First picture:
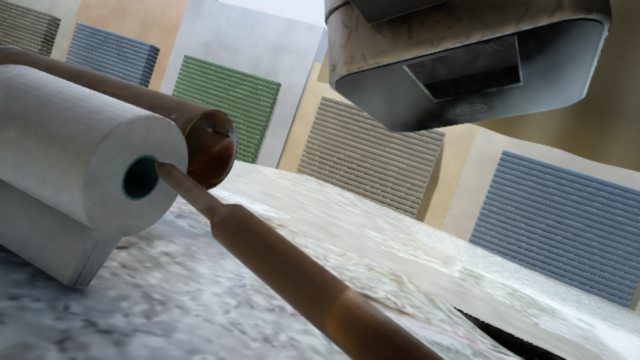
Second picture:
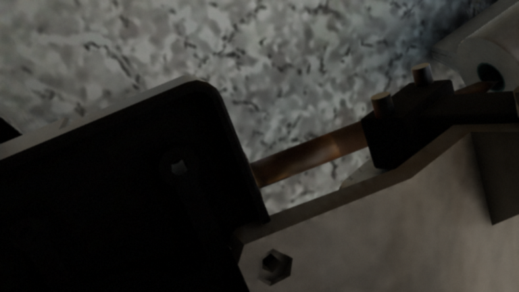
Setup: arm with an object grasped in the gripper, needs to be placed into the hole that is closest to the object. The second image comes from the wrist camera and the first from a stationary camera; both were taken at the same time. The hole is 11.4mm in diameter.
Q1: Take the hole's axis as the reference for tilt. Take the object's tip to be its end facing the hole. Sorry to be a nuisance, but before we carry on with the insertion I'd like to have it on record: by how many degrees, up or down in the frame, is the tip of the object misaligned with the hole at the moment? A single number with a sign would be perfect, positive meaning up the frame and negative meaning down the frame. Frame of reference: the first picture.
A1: +11°
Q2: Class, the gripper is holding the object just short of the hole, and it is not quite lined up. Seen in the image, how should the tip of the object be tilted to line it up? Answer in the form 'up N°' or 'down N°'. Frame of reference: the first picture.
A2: down 11°
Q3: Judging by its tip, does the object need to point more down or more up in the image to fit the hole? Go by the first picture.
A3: down
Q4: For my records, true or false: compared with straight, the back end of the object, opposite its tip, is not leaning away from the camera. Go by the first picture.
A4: True
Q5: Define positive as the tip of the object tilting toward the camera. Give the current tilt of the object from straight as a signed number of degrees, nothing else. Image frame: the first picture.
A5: -9
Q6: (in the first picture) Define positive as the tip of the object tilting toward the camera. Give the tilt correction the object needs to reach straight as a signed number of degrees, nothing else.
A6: 9
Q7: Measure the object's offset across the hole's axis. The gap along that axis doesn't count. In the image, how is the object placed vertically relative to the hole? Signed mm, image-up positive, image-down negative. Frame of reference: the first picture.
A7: +5.3 mm
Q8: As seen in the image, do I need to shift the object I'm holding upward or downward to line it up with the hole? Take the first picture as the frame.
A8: downward
